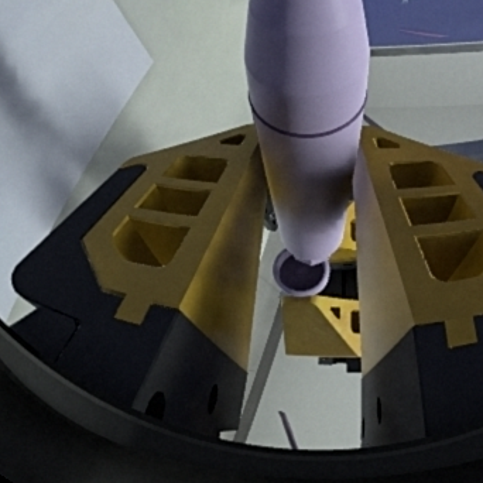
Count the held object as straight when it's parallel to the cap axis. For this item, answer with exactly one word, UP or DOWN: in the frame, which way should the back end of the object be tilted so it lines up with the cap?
DOWN

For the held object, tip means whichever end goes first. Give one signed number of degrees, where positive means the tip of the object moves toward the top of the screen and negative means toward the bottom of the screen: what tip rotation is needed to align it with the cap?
5

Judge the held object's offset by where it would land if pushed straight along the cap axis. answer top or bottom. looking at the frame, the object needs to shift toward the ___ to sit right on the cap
bottom

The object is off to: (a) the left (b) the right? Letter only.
b

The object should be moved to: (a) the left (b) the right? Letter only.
a

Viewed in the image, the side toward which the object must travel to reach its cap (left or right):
Left
